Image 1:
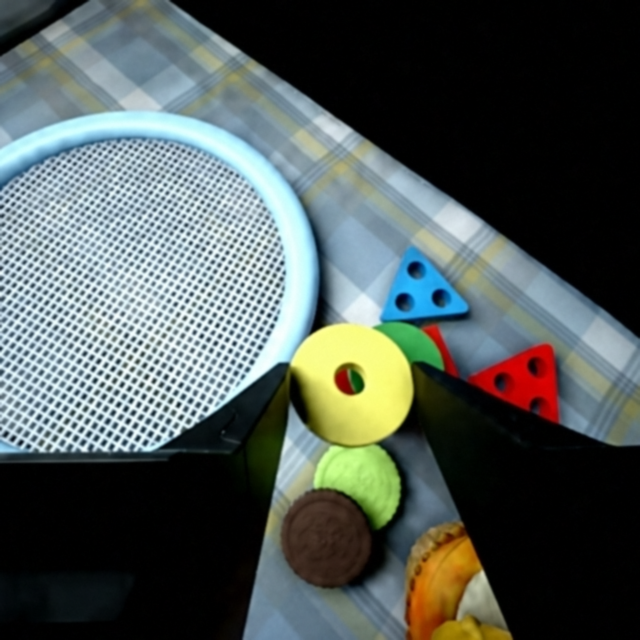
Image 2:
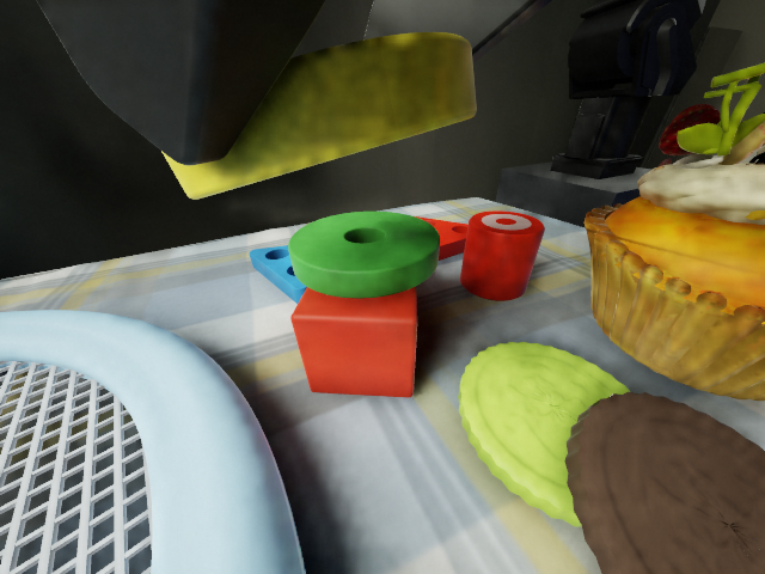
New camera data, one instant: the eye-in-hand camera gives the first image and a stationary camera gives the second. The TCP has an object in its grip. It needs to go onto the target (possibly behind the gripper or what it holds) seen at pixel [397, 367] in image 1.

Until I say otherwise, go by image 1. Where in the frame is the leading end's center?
(348, 384)

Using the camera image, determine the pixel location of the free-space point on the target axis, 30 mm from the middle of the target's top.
(419, 359)

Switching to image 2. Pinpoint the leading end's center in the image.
(335, 157)

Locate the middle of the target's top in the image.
(364, 234)

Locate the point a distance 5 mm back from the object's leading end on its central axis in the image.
(325, 123)

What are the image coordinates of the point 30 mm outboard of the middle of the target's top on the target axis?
(356, 113)

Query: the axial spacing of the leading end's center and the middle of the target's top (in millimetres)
24 mm

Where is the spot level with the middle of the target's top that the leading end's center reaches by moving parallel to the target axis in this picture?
(349, 283)

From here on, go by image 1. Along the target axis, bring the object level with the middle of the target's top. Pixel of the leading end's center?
(342, 387)

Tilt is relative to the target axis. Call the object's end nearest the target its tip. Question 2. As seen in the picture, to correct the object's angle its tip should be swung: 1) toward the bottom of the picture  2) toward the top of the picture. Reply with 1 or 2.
2

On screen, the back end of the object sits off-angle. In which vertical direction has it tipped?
Up

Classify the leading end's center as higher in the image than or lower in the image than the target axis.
lower

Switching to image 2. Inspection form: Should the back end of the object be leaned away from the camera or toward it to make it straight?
The back end should be leaned 7° toward the camera.
